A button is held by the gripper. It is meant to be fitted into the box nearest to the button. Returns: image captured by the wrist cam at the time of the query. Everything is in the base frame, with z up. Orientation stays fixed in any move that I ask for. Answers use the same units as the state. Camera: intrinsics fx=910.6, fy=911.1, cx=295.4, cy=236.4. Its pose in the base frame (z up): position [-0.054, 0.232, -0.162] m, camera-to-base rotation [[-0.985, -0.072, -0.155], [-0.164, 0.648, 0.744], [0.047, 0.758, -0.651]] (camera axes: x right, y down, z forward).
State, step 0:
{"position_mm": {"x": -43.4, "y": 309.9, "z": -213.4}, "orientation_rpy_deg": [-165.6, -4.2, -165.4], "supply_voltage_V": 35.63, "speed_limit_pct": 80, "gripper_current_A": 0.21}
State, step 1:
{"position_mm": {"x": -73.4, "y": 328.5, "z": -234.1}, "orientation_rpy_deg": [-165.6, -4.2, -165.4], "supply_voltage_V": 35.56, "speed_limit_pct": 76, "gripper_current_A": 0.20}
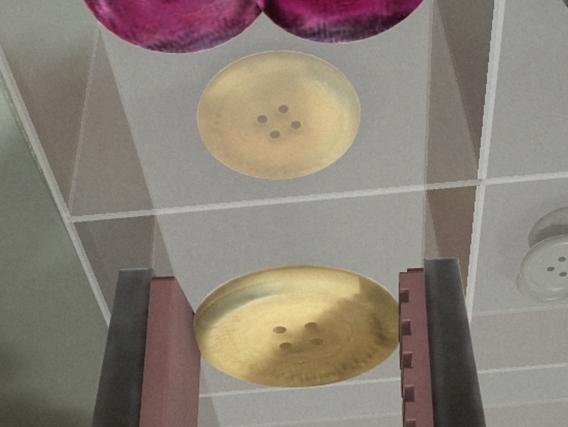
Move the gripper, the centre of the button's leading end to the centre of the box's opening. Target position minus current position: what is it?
{"x": -0.3, "y": 7.7, "z": -8.2}
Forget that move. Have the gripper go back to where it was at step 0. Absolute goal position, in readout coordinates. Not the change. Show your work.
Now at {"x": -73.4, "y": 328.5, "z": -234.1}
Move by {"x": 30.0, "y": -18.6, "z": 20.7}
x: -73.4 + 30.0 = -43.4
y: 328.5 - 18.6 = 309.9
z: -234.1 + 20.7 = -213.4
Answer: {"x": -43.4, "y": 309.9, "z": -213.4}
